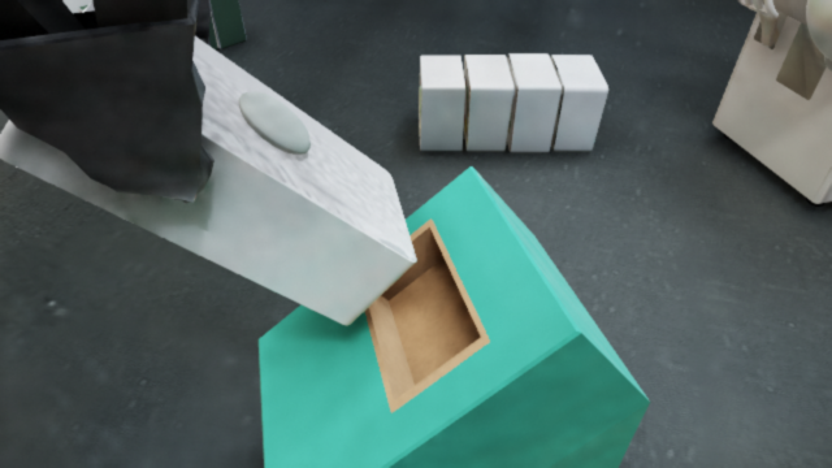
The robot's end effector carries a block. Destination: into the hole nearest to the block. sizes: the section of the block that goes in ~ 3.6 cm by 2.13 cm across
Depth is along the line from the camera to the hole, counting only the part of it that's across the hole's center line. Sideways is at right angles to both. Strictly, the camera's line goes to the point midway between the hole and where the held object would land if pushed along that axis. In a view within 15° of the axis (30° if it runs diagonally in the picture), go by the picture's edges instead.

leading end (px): (373, 245)
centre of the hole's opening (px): (413, 305)
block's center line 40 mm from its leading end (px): (219, 152)
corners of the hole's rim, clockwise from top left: (361, 281), (429, 226), (480, 337), (393, 400)
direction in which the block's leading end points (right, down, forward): [0.71, 0.46, 0.52]
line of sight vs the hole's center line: 49.2°
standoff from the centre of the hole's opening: 8.6 mm
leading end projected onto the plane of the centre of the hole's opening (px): (396, 264)
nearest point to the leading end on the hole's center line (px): (389, 286)
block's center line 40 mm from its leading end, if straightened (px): (238, 135)
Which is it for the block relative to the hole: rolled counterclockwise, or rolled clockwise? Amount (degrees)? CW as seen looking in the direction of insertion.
clockwise, 3.0°
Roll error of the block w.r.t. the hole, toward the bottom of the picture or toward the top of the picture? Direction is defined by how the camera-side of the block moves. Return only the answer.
down
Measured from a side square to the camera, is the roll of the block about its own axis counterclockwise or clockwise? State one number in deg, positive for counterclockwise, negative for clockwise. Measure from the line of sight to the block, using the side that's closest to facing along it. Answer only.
-27.3
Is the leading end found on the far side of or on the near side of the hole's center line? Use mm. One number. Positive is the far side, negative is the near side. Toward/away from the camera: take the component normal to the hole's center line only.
+14.3
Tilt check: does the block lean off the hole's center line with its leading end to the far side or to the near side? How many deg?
near side, 5.3°
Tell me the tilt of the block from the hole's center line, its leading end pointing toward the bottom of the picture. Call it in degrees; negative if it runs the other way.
-6.9
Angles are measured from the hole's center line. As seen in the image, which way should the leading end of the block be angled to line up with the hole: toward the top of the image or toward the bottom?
bottom
